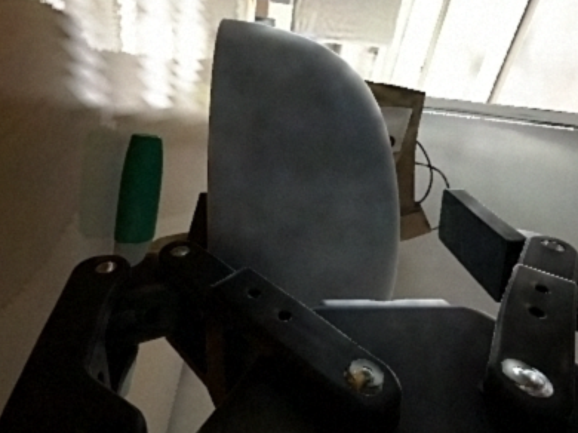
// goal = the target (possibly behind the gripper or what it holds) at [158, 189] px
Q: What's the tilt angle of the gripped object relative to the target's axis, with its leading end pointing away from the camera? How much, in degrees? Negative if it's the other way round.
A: -1

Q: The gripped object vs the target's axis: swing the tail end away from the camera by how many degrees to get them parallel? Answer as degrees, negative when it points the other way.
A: -1

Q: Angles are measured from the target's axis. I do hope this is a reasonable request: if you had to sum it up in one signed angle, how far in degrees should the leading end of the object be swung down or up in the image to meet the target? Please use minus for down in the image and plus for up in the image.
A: +8°

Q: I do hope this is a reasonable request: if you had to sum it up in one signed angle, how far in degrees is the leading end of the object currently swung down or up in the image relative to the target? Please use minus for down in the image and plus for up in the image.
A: -8°

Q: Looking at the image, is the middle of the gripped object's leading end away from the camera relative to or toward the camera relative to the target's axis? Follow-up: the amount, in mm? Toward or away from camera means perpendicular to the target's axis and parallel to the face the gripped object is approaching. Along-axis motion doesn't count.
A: Can't tell exactly from this view: somewhere between 9 mm toward and 4 mm away. I'd look again from closer, or from another side.

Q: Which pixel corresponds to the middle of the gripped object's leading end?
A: (227, 199)

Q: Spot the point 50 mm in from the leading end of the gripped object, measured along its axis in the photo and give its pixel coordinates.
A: (326, 198)

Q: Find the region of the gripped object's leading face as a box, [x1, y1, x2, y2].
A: [205, 19, 235, 415]

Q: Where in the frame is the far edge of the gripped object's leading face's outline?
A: (235, 200)

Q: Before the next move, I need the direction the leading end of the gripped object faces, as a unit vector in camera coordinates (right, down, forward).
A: [-1.00, 0.01, 0.01]

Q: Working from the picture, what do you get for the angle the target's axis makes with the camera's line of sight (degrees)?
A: 75°

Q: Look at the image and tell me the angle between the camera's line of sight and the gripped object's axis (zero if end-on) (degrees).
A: 86°

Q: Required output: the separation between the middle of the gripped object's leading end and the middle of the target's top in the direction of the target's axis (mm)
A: 36 mm

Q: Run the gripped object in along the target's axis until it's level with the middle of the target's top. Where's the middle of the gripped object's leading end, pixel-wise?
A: (157, 190)
